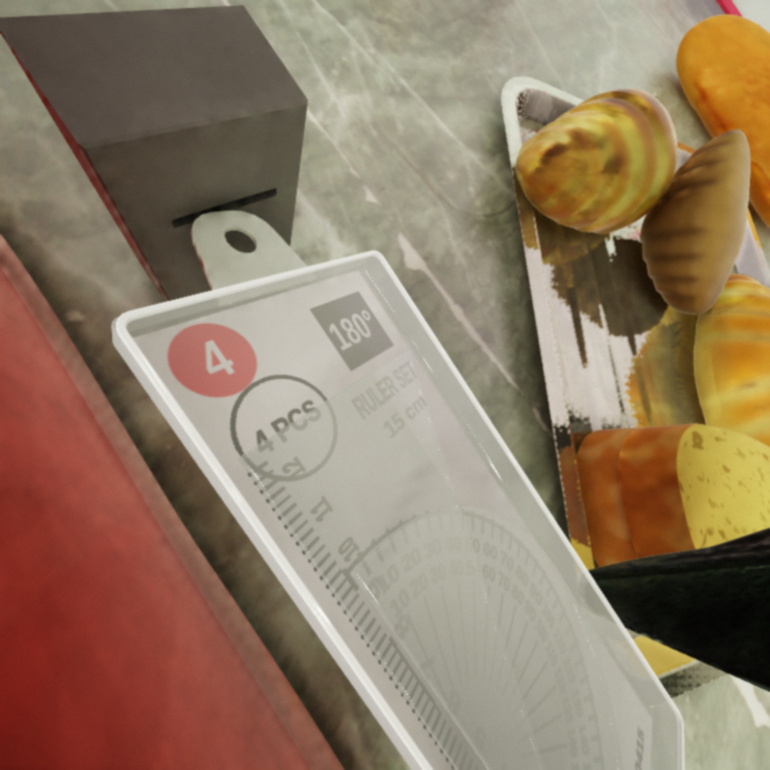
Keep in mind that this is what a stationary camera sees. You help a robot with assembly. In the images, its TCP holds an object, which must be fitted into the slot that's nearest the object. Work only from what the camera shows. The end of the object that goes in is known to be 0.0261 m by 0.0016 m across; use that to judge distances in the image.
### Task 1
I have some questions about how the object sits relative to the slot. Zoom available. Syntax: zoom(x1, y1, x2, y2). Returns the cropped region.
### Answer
zoom(0, 110, 400, 510)
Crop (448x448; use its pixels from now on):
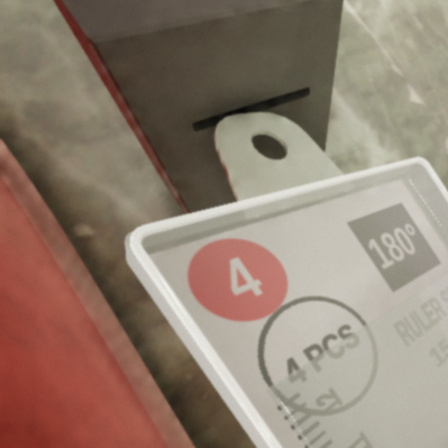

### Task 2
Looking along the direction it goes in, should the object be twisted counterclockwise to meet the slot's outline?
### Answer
Yes.

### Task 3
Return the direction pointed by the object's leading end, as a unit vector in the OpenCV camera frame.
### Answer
[-0.55, -0.84, -0.03]

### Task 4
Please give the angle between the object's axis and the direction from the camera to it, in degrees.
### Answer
57

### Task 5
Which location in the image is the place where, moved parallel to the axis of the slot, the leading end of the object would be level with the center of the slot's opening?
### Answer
(239, 101)

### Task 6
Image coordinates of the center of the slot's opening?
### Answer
(255, 108)

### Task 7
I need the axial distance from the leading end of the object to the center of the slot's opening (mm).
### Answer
3.5

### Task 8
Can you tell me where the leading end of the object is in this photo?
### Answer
(248, 114)

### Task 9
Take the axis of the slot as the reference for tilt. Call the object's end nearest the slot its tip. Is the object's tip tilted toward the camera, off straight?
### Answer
Yes.

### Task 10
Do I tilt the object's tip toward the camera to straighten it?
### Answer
No.

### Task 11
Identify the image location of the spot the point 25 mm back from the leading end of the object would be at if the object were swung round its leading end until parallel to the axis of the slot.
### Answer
(315, 212)

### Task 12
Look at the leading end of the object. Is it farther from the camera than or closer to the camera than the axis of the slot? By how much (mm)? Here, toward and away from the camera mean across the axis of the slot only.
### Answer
4.3 mm closer
